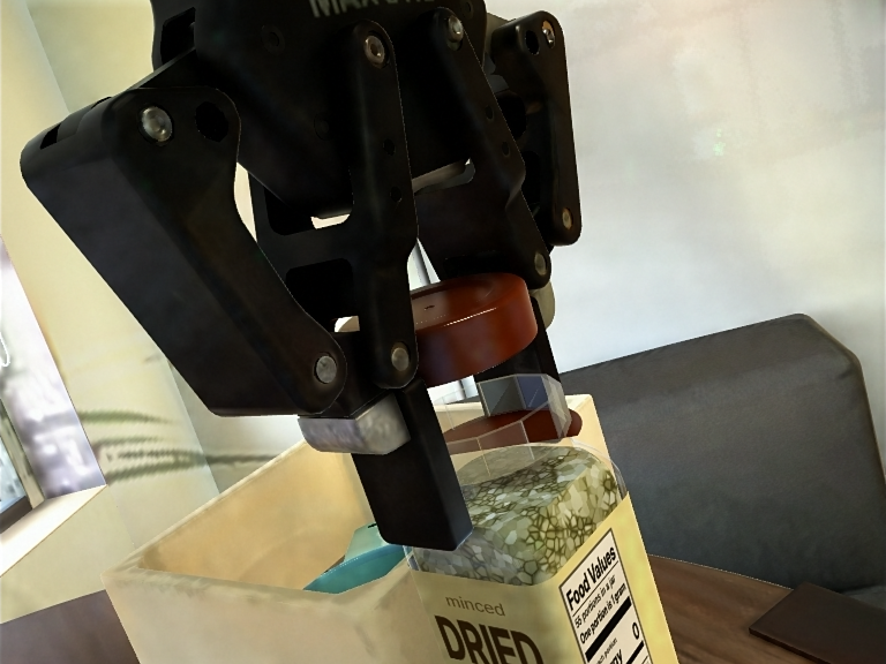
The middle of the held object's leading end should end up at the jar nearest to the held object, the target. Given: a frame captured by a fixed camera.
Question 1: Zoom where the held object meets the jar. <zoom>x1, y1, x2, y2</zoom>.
<zoom>320, 210, 630, 520</zoom>
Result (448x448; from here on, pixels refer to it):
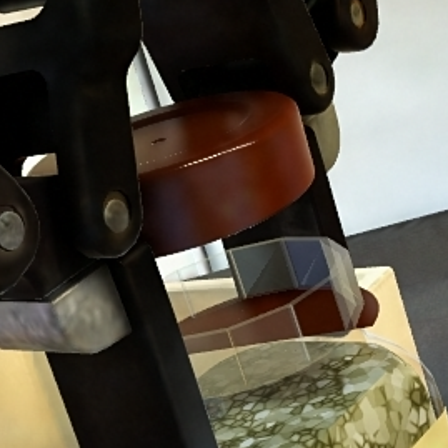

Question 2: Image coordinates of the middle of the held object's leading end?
[178, 207]

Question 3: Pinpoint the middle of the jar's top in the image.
[228, 285]

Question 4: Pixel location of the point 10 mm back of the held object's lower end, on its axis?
[160, 148]

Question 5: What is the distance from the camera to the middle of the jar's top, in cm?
18.7 cm

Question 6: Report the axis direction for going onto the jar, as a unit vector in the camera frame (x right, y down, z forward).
[0.32, 0.92, 0.21]

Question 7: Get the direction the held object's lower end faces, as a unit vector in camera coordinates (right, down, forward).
[0.28, 0.92, 0.26]

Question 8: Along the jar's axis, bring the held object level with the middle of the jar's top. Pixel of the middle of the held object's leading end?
[206, 287]

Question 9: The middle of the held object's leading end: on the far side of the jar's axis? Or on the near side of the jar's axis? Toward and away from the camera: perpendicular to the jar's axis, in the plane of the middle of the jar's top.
Far side

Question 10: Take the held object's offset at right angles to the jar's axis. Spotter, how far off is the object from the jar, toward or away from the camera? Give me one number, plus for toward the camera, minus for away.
-3 mm

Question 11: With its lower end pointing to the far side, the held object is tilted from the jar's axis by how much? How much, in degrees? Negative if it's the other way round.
+2.7

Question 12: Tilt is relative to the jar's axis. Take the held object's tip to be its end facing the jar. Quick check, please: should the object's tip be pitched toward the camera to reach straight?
Yes
